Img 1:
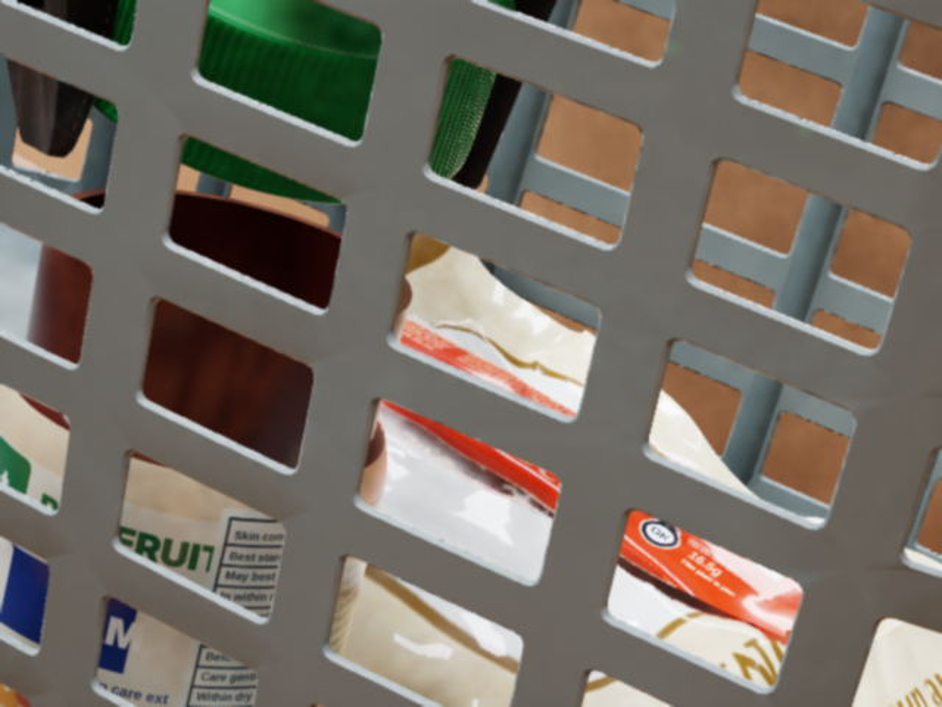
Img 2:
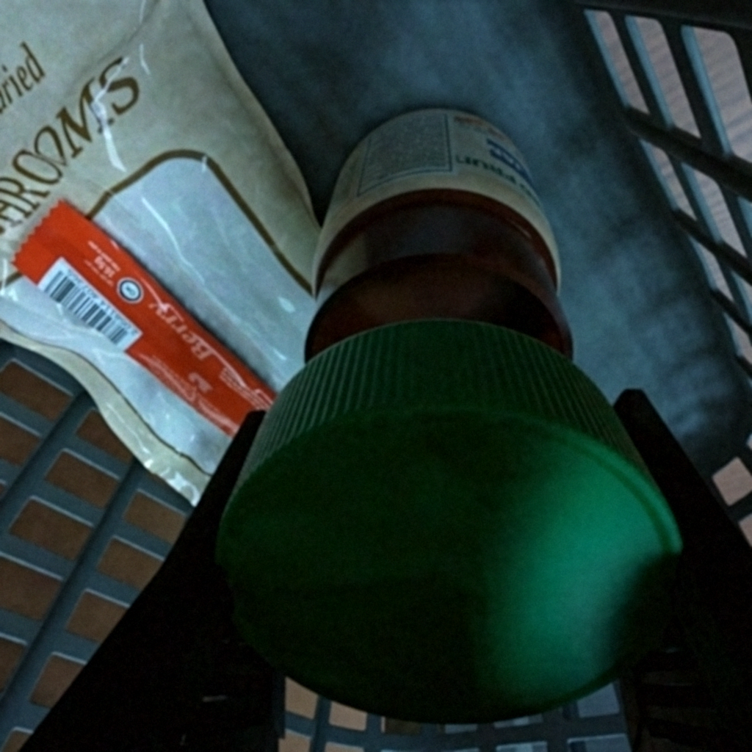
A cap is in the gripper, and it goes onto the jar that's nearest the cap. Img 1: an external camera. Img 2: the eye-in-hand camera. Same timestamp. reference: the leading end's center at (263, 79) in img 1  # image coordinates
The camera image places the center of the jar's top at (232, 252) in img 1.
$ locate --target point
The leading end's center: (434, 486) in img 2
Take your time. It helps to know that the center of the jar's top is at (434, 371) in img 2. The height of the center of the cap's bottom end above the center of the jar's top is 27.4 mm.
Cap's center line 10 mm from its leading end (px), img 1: (281, 24)
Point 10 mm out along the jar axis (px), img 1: (245, 192)
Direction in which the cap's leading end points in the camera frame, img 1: [-0.31, 0.79, 0.53]
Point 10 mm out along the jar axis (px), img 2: (435, 404)
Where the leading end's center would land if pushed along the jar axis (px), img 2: (432, 385)
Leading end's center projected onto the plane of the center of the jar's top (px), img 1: (227, 242)

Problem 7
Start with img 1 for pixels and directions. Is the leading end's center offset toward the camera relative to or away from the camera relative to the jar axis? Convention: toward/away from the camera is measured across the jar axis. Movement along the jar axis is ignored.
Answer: Away

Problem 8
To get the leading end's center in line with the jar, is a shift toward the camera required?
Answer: Yes

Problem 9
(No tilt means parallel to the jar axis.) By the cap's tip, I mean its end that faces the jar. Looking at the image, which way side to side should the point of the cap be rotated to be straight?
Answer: Right

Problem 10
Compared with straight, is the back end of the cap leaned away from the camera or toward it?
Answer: Toward the camera

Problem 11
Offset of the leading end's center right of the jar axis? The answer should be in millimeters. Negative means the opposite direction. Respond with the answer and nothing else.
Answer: -1.1

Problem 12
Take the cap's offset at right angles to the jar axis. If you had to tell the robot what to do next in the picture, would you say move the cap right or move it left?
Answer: I'd say move it right.

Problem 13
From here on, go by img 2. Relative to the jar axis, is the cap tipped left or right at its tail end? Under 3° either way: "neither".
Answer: neither
